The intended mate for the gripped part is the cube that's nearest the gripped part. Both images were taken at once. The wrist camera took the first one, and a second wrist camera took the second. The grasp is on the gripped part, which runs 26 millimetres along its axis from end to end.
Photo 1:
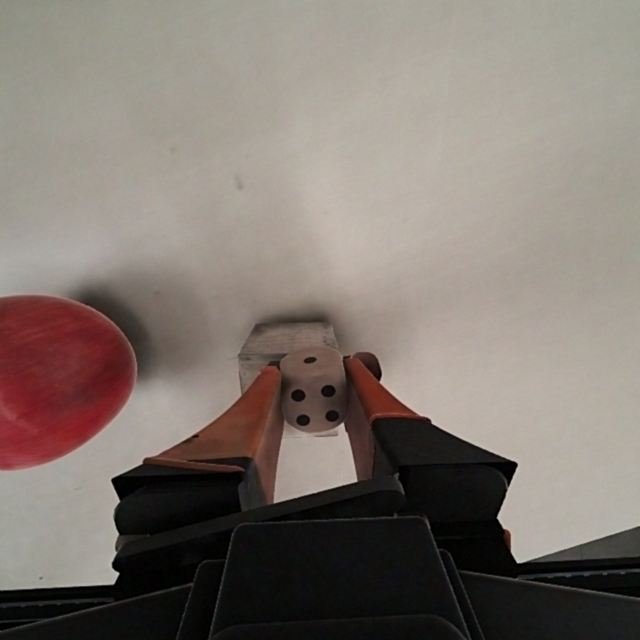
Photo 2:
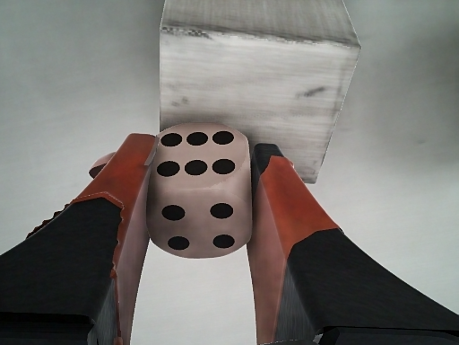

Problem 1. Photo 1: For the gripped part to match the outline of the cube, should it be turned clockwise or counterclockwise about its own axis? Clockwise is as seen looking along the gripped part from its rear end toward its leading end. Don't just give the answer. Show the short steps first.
Across its leading end, its midline runs from [286, 375] to [341, 367]
Matched to the cube, that would run from [286, 372] to [341, 370]
So it's rolled about 8° counterclockwise
So: Clockwise
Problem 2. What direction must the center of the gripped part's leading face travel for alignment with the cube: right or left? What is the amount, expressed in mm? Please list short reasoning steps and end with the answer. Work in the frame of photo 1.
Leading end at [314, 371], cube at [290, 398]
Gap along the axis ≈ 0.8 mm
Pushed straight on, it lands at [314, 370]
Its miss has a component of 22.8 px right
Scale that way ≈ 2.06 px/mm
Offset = 22.8 / 2.06 = 11.1 mm
So: Left, 11.1 mm
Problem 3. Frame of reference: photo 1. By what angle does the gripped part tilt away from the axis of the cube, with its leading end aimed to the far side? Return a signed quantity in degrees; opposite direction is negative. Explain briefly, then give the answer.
If it were straight, the gripped part would be seen about 28° from end-on
It's seen about 30° from end-on
Its rear end leans 30 - 28 = 2° to the far side, so its leading end points to the near side
So: -2
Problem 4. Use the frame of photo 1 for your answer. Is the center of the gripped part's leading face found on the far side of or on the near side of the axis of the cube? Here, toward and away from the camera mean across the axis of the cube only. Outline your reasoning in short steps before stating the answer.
Photo 1: leading end at [314, 371], cube at [290, 398]
Photo 2: leading end at [201, 157], cube at [249, 118]
Let g be the gap along the axis, d the offset away from photo 1's camera, and s the offset to the right in photo 1
s ≈ 11.0 mm
In photo 1 it looks -13.0 mm out along the axis: 0.54 g + 0.84 d - 0.06 s = -13.0
In photo 2 it looks 10.1 mm out along the axis: 0.63 g - 0.76 d - 0.18 s = 10.1
Solving: g = 0.8 mm, d = -15.2 mm
So: Near side
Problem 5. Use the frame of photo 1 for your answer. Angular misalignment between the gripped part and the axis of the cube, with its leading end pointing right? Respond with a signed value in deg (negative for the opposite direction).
0
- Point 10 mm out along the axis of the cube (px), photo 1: [289, 410]
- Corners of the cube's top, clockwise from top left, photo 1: [236, 354], [340, 352], [338, 437], [245, 440]
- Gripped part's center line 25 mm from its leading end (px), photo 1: [315, 404]
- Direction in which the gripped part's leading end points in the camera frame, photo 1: [-0.04, -0.33, 0.94]
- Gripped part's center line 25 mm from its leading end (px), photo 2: [199, 224]
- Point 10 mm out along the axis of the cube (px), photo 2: [250, 143]
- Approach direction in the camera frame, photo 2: [-0.01, -0.71, 0.70]
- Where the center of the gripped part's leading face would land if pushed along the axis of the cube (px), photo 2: [201, 155]
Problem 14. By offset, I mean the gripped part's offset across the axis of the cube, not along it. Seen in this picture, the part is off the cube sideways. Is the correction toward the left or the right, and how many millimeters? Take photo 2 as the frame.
Toward the right, 13.2 mm
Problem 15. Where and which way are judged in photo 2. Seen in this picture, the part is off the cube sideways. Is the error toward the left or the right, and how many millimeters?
Toward the left, 13.2 mm
